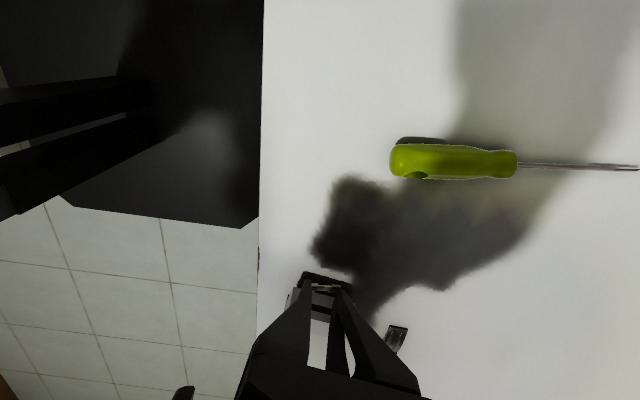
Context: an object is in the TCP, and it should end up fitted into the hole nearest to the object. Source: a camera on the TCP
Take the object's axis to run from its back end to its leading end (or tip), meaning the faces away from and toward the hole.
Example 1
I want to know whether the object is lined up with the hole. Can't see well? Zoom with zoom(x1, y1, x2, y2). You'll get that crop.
zoom(270, 250, 370, 350)
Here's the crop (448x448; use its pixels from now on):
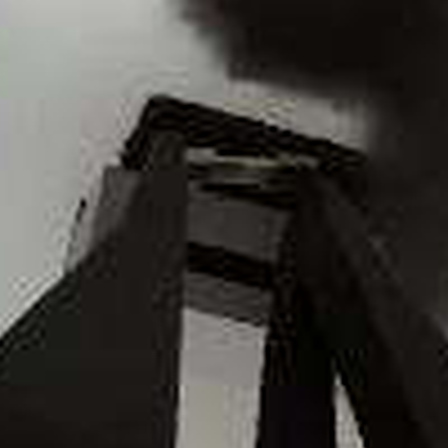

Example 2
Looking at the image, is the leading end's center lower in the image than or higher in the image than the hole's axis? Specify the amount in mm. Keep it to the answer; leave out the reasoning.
3.8 mm higher

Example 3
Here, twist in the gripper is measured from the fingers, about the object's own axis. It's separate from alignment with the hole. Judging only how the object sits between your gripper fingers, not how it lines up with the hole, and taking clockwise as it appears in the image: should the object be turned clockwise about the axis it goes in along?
Yes

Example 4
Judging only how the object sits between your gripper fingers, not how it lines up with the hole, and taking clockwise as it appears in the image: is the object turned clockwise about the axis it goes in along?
No

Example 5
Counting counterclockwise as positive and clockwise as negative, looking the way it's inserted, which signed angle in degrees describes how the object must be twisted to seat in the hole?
-12°

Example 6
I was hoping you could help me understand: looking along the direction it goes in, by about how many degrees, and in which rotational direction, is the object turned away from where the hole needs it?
12° counterclockwise

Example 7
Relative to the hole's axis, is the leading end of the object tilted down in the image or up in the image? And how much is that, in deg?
6° up

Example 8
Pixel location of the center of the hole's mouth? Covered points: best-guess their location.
[218, 262]

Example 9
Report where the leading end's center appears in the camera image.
[228, 182]

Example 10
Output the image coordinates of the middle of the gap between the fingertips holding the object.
[233, 185]

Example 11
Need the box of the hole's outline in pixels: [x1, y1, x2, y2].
[149, 232, 285, 293]

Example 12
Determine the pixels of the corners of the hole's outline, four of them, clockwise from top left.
[154, 232], [285, 267], [282, 293], [149, 258]

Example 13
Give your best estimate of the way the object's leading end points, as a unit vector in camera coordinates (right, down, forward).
[-0.27, 0.56, 0.78]

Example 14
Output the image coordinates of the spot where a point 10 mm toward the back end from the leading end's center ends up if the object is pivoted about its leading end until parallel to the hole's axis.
[247, 153]

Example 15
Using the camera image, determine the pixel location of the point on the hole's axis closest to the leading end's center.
[256, 211]

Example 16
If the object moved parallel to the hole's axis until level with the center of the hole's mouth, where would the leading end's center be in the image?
[192, 236]

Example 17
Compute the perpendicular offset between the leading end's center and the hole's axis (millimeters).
5.6
